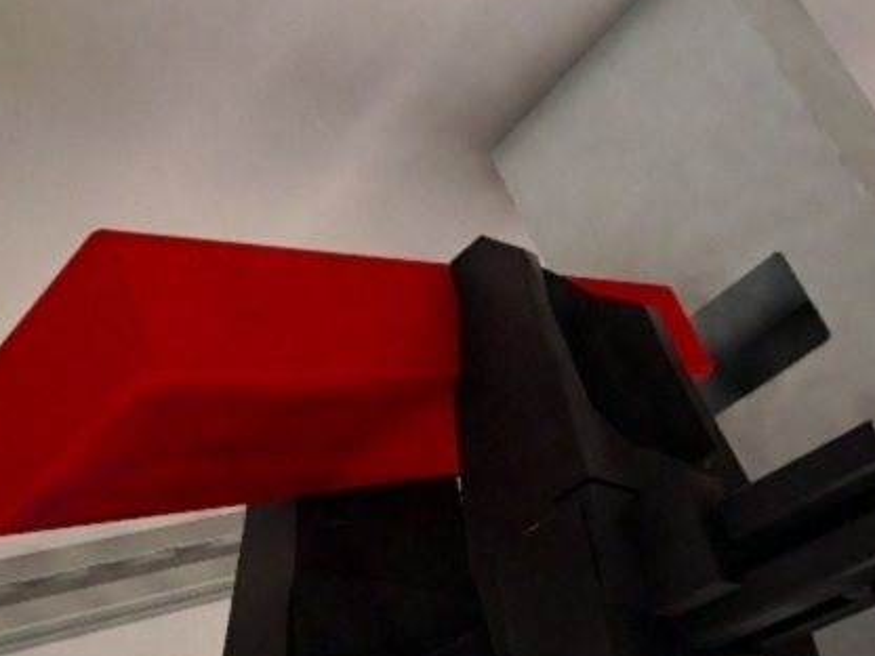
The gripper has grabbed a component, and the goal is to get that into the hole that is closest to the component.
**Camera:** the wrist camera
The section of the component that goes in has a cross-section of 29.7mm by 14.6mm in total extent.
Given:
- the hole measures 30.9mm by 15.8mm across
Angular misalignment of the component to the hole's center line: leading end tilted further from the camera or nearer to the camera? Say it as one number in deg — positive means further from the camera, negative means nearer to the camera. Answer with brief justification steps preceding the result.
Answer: Leading end at [621, 377]
50 mm back along its center line: [387, 379]
If it were straight, that would be at [367, 378]
The difference has a component of 19.1 px nearer to the camera
At about 5.73 px/mm, that's 19.1 / 5.73 = 3.3 mm
Its tail end leans asin(3.3 / 50) = 4° that way, so its leading end points further from the camera
Answer: 4

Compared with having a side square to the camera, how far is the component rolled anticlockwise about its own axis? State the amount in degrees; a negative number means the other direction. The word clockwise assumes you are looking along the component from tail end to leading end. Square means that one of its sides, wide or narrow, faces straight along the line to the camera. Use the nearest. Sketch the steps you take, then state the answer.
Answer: Across its leading end, its midline runs from [600, 336] to [642, 419]
Square to the camera, that would run from [620, 329] to [622, 425]
So it's rolled about 29° anticlockwise
Answer: 29

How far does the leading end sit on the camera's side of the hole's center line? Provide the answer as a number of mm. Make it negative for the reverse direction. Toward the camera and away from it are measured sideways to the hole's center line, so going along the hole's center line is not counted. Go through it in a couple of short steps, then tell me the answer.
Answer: Leading end at [621, 377], hole at [726, 348]
Gap along the axis ≈ 15.0 mm
Pushed straight in, it lands at [676, 376]
Its miss has a component of 49.4 px further from the camera
Scale that way ≈ 5.53 px/mm
Offset = 49.4 / 5.53 = 8.9 mm
Answer: -8.9

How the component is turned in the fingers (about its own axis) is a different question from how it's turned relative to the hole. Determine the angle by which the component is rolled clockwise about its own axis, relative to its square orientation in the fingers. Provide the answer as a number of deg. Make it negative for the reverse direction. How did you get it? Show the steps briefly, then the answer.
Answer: Across its leading end, its midline runs from [600, 336] to [642, 419]
Square in the fingers, that would run from [601, 335] to [642, 420]
So it's rolled about 1° anticlockwise
Answer: -1
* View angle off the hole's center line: 30 degrees
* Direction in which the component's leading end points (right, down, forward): [0.64, 0.01, 0.77]
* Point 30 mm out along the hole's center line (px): [610, 345]
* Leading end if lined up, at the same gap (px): [672, 347]
